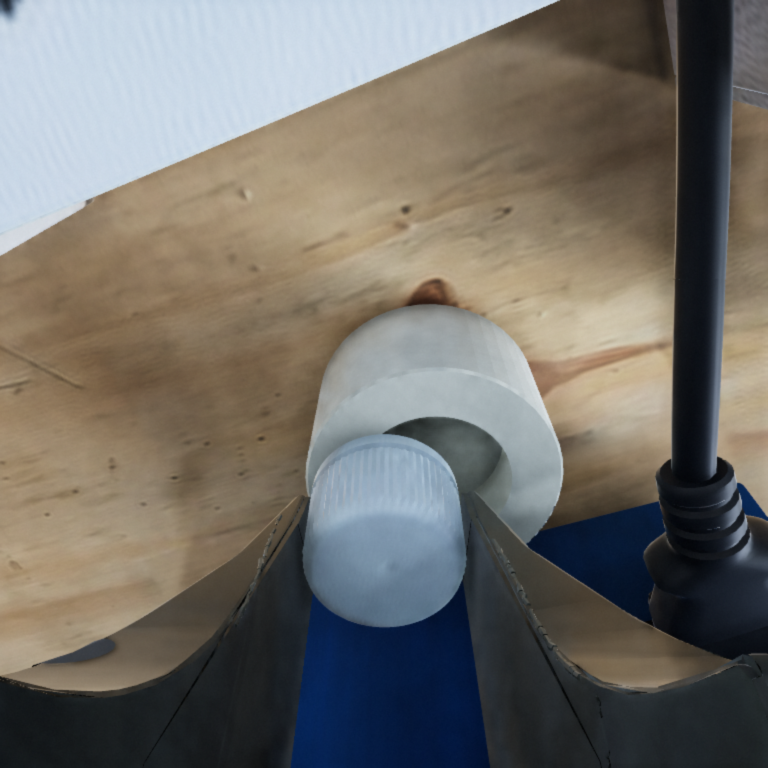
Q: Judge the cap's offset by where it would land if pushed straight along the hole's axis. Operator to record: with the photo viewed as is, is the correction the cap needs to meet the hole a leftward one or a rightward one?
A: Rightward
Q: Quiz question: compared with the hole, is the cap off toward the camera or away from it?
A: Away from it
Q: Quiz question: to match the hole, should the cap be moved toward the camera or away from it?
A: Toward it
